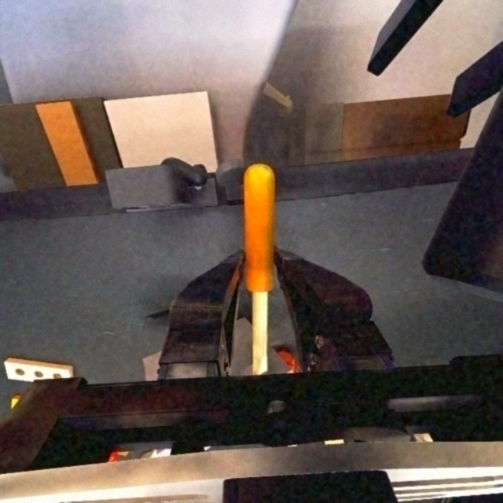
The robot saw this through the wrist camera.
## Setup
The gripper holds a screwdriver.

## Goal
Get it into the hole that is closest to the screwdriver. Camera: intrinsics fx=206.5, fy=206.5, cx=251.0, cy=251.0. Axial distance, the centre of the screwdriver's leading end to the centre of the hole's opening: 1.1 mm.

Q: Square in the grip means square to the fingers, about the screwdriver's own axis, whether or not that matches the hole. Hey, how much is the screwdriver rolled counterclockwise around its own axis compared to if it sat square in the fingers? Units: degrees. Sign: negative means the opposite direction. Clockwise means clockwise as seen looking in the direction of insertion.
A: 28
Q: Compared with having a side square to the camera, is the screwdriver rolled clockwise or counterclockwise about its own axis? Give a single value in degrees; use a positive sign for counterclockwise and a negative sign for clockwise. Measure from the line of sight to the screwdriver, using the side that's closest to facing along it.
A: 33
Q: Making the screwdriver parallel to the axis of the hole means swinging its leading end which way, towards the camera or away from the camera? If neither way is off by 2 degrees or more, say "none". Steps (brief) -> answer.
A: Leading end at (260, 372)
50 mm back along its center line: (260, 318)
If it were straight, that would be at (260, 323)
The difference has a component of 5.2 px away from the camera
At about 0.91 px/mm, that's 5.2 / 0.91 = 5.7 mm
Its tail end leans asin(5.7 / 50) = 7° that way, so its leading end points towards the camera
Answer: away
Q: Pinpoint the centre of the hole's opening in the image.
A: (253, 370)
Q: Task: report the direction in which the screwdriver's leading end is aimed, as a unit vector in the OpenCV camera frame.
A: [0.01, 0.97, 0.25]
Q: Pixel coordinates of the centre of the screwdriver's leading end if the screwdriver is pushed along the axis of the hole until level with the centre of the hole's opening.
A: (260, 373)
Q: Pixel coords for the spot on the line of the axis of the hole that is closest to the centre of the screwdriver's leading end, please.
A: (253, 369)
